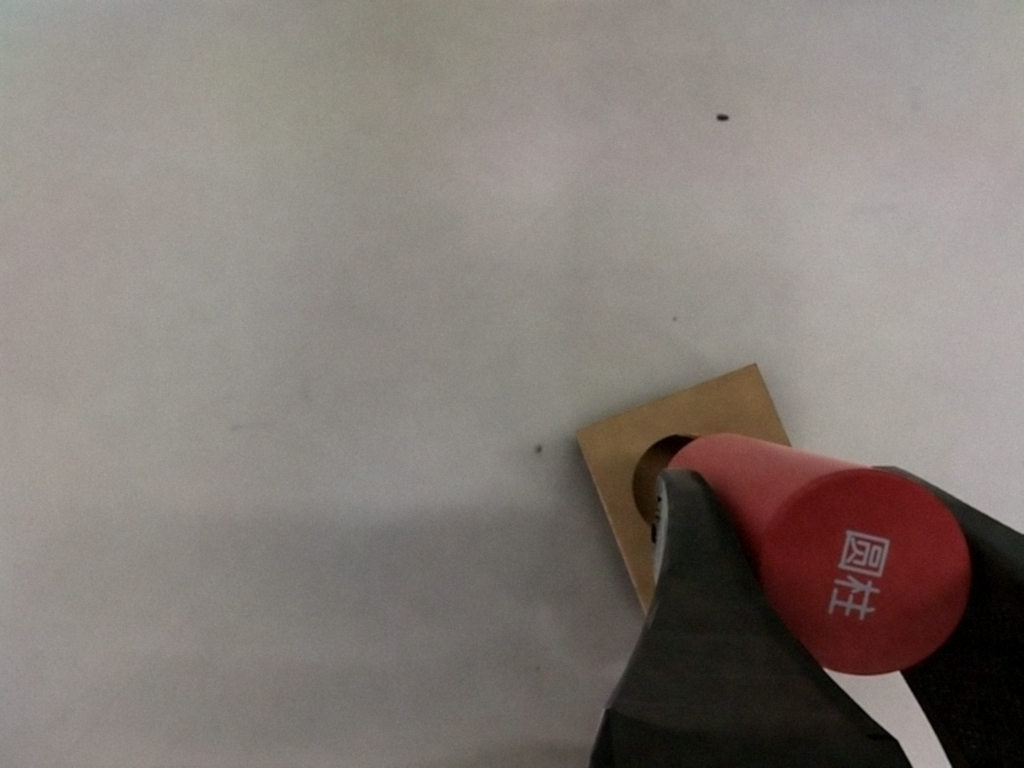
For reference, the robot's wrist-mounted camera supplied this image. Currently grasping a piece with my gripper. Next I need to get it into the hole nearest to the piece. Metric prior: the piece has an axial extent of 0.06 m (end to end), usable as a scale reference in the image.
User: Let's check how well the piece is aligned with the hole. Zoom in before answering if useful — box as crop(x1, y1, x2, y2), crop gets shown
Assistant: crop(590, 350, 930, 690)
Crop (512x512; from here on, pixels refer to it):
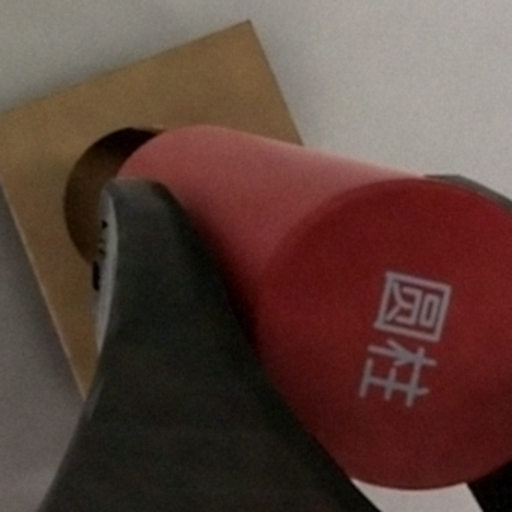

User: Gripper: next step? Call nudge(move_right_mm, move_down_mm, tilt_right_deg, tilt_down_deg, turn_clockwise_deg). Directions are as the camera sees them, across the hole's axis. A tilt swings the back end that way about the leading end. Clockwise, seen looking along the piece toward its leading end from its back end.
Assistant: nudge(-2.9, -0.2, -4, -7, 0)

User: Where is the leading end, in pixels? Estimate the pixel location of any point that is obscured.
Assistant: (201, 219)

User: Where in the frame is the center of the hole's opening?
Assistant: (149, 207)

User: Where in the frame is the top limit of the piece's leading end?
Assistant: (201, 123)

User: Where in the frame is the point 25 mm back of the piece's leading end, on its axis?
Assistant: (260, 255)

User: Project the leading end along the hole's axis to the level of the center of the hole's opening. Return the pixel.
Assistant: (166, 208)

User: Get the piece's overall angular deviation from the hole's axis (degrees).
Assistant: 7.5

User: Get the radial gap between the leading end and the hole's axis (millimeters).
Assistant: 2.9
